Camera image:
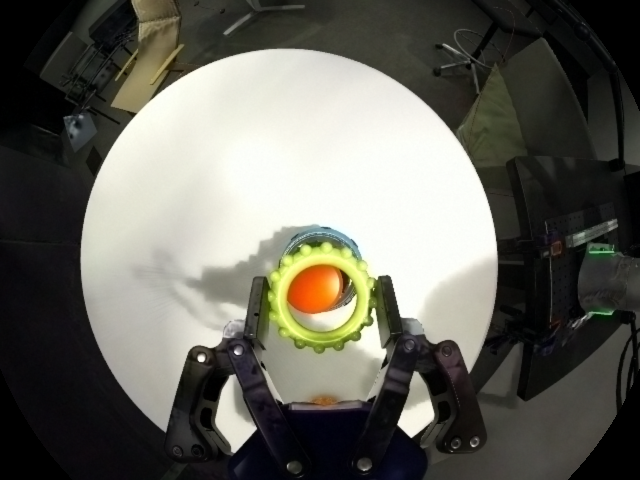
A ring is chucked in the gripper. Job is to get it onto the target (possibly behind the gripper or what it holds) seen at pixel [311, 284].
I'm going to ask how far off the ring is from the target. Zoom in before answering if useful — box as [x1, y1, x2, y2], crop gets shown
[230, 210, 400, 380]
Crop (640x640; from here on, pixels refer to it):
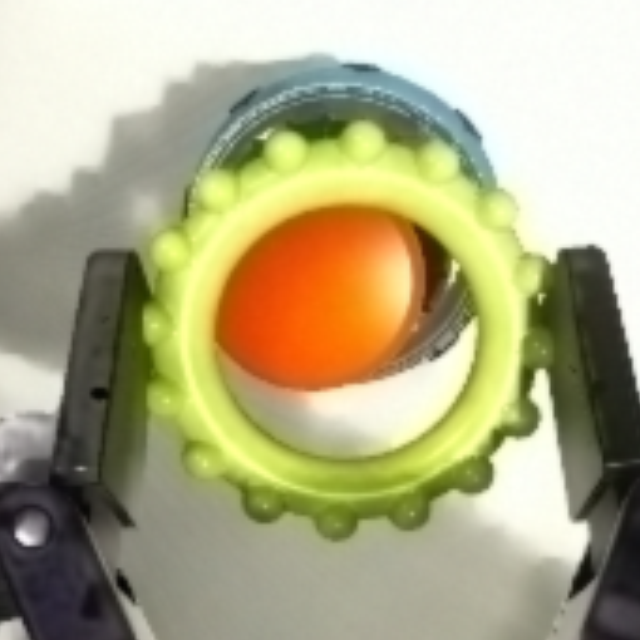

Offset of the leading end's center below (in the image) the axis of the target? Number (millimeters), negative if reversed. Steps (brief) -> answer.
Leading end at (345, 327), target at (306, 281)
Gap along the axis ≈ 3.6 mm
Pushed straight on, it lands at (346, 323)
Its miss has a component of 41.8 px down in the image
Scale that way ≈ 5.75 px/mm
Offset = 41.8 / 5.75 = 7.3 mm
Answer: 7.3

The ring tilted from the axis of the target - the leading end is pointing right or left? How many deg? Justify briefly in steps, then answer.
Leading end at (345, 327)
10 mm back along its center line: (348, 339)
If it were straight, that would be at (342, 340)
The difference has a component of 5.8 px right
At about 6.43 px/mm, that's 5.8 / 6.43 = 0.9 mm
Its tail end leans asin(0.9 / 10) = 5° that way, so its leading end points left
Answer: 5 degrees left

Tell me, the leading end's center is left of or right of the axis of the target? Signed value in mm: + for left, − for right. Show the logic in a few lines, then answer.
Leading end at (345, 327), target at (306, 281)
Gap along the axis ≈ 3.6 mm
Pushed straight on, it lands at (346, 323)
Its miss has a component of 40.1 px right
Scale that way ≈ 5.86 px/mm
Offset = 40.1 / 5.86 = 6.8 mm
Answer: -6.8

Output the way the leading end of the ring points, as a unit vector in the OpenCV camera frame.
[-0.03, 0.06, 1.00]
